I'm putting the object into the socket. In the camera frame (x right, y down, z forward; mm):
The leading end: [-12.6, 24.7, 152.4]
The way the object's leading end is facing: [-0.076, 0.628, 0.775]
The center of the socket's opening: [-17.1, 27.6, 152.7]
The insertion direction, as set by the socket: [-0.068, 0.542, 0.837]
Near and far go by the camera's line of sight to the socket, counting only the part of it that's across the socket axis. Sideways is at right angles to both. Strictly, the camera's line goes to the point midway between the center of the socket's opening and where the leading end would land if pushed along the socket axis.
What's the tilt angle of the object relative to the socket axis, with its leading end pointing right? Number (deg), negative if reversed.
-1
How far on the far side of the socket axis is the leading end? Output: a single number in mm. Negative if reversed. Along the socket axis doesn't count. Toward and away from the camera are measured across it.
1.9
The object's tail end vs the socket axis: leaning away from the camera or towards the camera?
away
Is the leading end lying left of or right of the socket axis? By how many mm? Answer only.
right, 4.6 mm
